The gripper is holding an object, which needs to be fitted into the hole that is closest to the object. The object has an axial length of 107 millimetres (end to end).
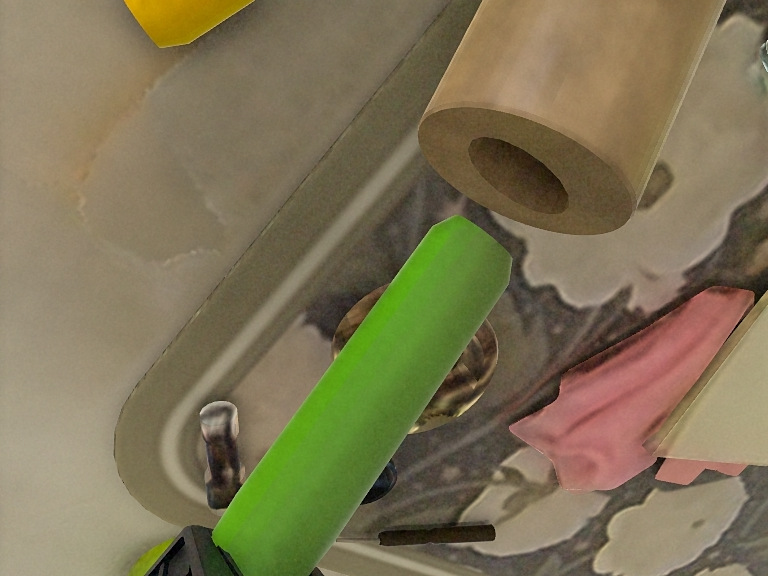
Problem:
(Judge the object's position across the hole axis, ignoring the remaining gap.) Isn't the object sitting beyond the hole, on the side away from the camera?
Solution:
Yes

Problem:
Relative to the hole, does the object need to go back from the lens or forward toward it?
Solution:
Forward toward the lens, 5.6 mm.

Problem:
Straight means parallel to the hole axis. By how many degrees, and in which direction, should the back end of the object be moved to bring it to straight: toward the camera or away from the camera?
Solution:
9°, toward the camera

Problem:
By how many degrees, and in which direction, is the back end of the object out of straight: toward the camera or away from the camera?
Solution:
9°, away from the camera

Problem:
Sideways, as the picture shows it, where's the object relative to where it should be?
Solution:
Too far left

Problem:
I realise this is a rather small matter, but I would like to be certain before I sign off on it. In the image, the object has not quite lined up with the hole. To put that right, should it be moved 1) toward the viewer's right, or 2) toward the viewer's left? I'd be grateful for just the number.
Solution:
1

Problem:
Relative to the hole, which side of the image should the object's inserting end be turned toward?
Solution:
Left

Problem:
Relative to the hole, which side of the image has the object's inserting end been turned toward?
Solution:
Right

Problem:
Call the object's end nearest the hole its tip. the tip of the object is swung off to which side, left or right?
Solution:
right
